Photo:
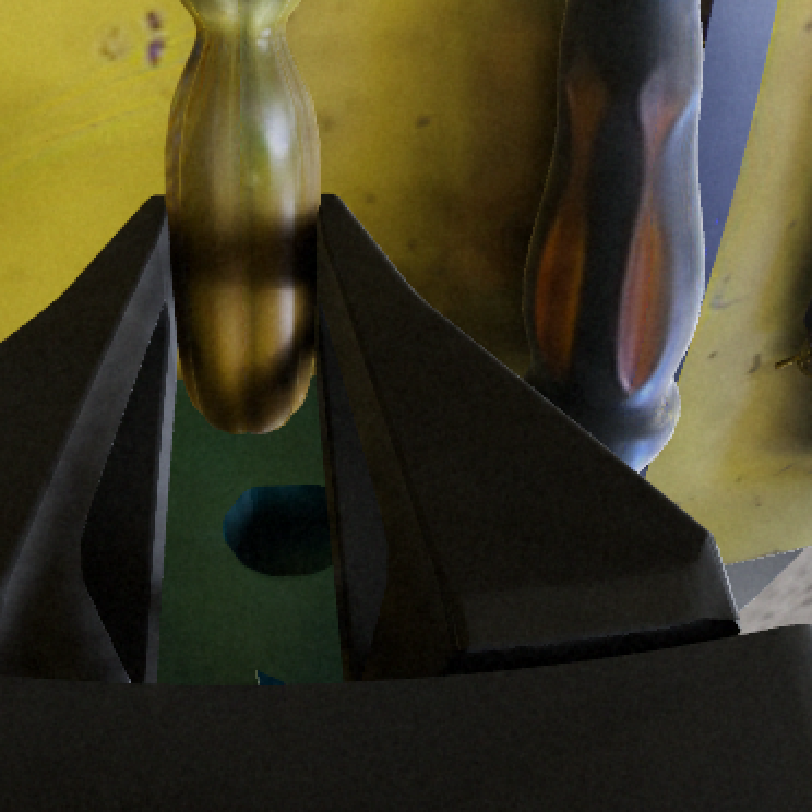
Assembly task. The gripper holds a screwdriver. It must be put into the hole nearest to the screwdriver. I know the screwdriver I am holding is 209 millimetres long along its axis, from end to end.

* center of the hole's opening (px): (288, 525)
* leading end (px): (249, 414)
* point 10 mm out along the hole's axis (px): (287, 486)
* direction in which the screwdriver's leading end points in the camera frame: [0.01, 0.90, 0.44]

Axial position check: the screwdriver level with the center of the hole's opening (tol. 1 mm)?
no
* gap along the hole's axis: 29.0 mm
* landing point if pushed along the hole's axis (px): (257, 540)

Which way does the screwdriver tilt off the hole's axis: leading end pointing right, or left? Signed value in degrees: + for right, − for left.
-0.4

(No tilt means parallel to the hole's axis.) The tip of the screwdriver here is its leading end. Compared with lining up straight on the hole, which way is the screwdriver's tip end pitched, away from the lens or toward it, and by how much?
Toward the lens, 4.0°

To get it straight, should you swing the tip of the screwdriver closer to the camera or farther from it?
farther

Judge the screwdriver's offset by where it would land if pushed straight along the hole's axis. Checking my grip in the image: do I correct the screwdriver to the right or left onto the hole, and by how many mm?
Right, 5.5 mm

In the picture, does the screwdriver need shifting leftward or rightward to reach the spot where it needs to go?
It needs shifting rightward.

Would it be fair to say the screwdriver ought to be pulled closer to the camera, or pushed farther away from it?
pushed
